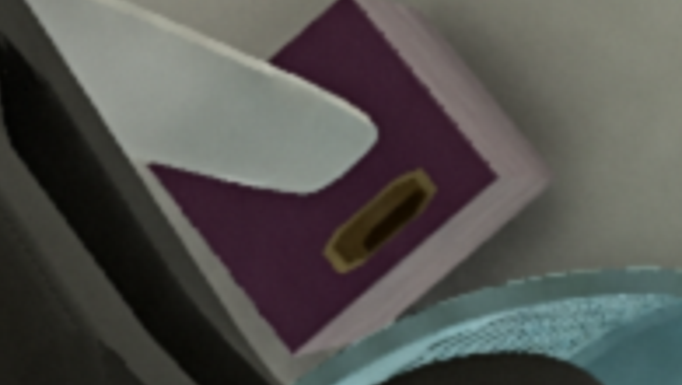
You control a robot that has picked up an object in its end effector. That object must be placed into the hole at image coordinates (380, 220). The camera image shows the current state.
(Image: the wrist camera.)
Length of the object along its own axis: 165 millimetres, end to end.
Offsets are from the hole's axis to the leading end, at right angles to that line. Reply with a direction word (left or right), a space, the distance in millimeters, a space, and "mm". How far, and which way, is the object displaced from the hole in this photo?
right 5.1 mm
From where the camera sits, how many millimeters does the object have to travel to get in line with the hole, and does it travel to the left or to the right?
5.1 mm, to the left
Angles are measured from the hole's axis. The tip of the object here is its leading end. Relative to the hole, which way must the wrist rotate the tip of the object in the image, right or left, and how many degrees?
Left, 7 degrees
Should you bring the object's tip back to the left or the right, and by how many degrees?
The left, 7°
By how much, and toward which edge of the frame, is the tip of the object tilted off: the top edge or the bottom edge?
7° toward the bottom edge
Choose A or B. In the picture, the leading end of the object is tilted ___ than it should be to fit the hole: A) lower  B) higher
A
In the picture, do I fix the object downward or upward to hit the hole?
Fix it downward in the picture.
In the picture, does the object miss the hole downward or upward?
It misses upward in the picture.
